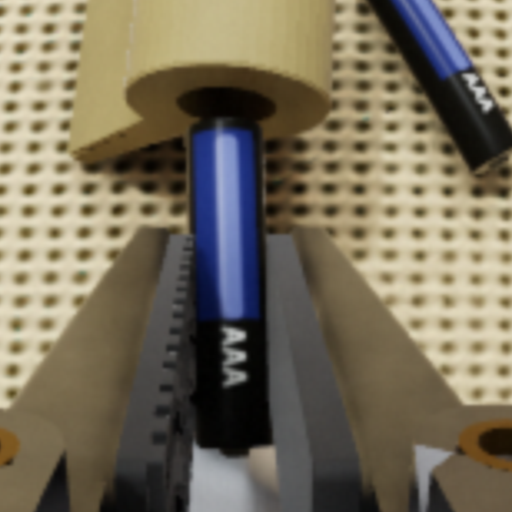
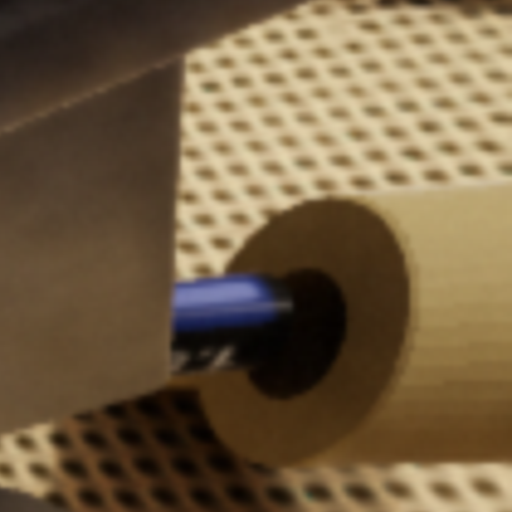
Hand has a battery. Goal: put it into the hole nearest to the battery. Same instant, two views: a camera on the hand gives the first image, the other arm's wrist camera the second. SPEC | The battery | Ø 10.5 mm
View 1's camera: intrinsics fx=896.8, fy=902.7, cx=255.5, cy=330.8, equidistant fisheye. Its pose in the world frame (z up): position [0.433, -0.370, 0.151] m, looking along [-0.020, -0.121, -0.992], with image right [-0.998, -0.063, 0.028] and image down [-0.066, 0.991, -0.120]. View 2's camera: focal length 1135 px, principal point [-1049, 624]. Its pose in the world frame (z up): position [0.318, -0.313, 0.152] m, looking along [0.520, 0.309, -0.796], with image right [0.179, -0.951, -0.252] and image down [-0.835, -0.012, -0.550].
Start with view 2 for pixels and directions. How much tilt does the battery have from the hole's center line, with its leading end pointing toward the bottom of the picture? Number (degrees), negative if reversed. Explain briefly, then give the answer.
Leading end at [257, 320]
10 mm back along its center line: [147, 332]
If it were straight, that would be at [142, 326]
The difference has a component of 5.6 px toward the bottom of the picture
At about 9.22 px/mm, that's 5.6 / 9.22 = 0.6 mm
Its rear end leans asin(0.6 / 10) = 3° that way, so its leading end points toward the top of the picture
Answer: -3
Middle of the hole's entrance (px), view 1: [226, 106]
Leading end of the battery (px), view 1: [224, 127]
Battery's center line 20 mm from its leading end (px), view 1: [228, 270]
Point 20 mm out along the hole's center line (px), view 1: [216, 244]
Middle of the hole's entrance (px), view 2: [291, 334]
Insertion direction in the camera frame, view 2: [0.95, 0.01, -0.31]
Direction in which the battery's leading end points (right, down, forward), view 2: [0.97, -0.06, -0.24]
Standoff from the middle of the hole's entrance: 4.1 mm
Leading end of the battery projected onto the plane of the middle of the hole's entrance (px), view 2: [306, 317]
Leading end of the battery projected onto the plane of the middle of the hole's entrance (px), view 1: [226, 99]

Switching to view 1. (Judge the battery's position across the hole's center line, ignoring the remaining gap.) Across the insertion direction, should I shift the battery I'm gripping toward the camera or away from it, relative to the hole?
I should shift it away from the camera.
